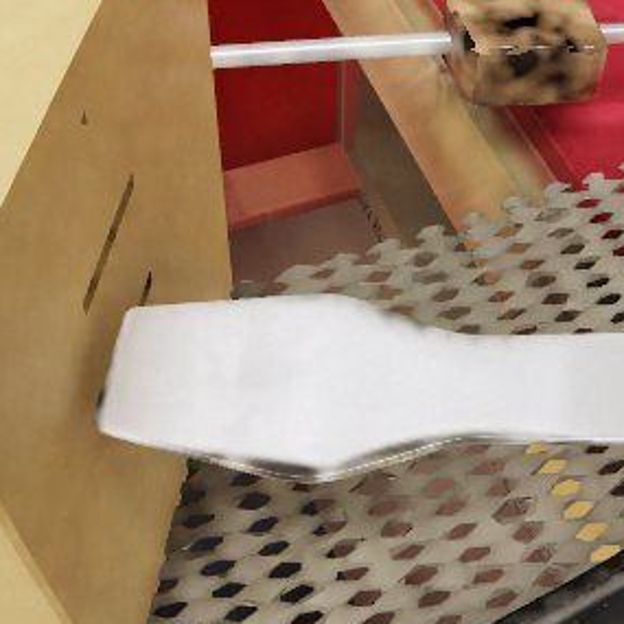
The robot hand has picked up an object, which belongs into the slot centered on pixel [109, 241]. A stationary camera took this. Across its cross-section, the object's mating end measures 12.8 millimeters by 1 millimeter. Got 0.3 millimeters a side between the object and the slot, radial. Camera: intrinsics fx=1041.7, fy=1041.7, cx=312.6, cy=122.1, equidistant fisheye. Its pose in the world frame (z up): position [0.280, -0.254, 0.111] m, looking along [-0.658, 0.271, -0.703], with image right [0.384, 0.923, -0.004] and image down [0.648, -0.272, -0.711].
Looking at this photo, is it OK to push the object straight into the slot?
Not yet. Tilt the object's back end 6 deg down in the image and 5 deg away from the camera, pivoting on its leading end. Turn it 14 deg clockwise, as seen from its back end. Move the object 9.7 mm up in the image and 1.6 mm away from the camera. Then guide it straight in.

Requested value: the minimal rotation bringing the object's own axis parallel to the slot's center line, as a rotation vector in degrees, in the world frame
[-6, 4, -2]

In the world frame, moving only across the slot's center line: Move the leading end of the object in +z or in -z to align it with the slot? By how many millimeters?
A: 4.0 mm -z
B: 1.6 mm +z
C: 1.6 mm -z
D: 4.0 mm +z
D

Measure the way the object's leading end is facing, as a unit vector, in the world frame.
[-0.49, -0.86, -0.13]

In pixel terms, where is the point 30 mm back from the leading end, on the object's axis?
(516, 385)

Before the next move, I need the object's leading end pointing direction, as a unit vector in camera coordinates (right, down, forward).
[-0.98, 0.01, 0.18]

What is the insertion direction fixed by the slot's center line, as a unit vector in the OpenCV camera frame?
[-0.99, -0.11, 0.11]

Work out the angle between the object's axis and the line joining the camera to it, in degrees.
69 deg

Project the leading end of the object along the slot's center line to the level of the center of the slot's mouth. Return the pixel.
(85, 367)
